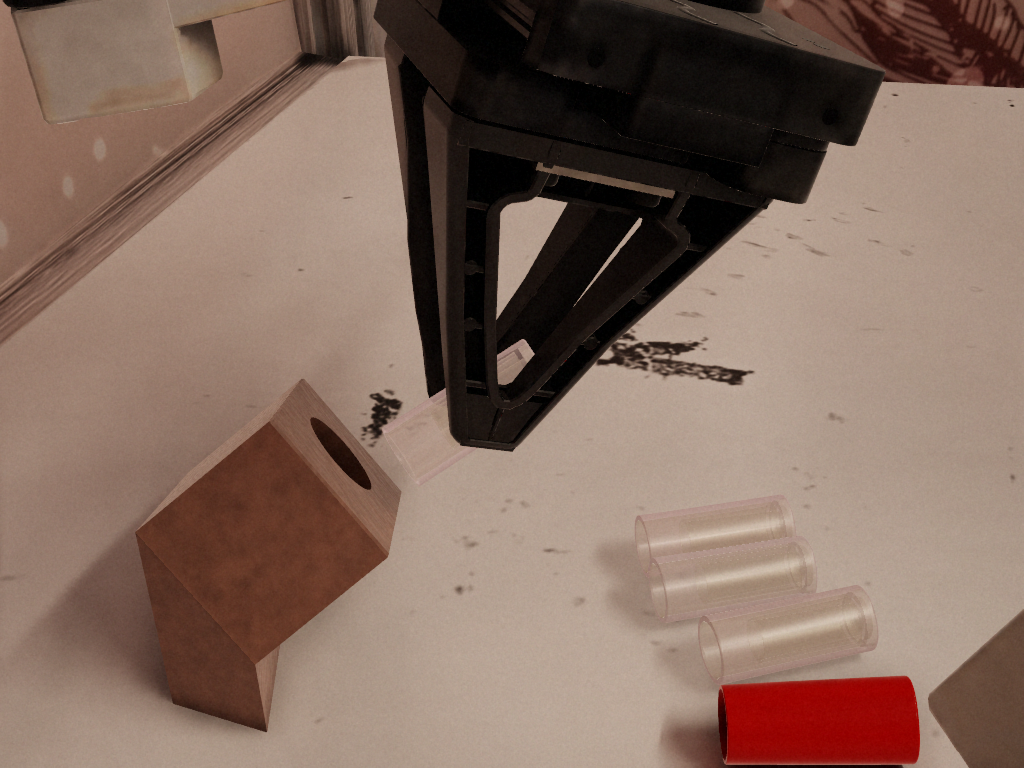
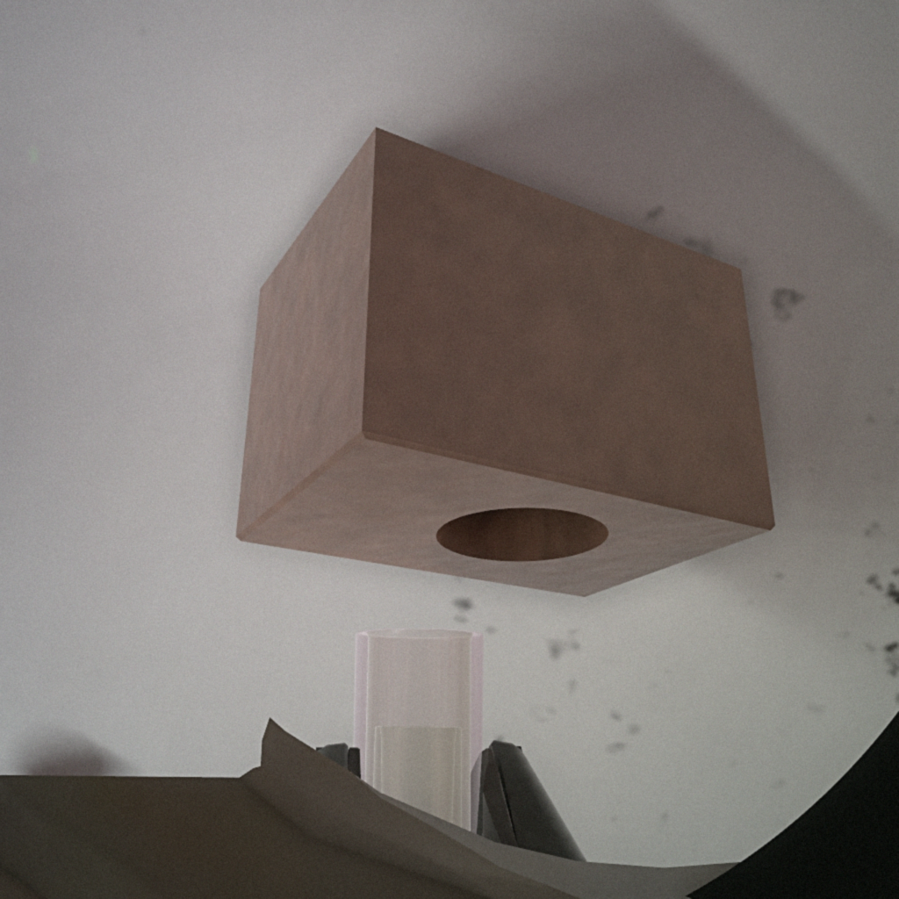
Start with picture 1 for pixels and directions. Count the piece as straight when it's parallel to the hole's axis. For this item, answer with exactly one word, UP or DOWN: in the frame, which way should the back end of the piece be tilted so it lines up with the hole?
UP

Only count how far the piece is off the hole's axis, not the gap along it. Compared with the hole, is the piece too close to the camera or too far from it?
Too close

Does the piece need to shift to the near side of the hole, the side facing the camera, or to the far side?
far

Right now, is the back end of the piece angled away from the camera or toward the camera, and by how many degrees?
Away from the camera, 5 degrees

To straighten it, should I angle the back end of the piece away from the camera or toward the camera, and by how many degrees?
Toward the camera, 5 degrees

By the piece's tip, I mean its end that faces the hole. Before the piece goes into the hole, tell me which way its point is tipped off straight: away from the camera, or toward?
Toward

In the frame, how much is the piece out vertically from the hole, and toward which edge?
9 mm, toward the bottom edge

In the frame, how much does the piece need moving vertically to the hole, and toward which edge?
9 mm, toward the top edge
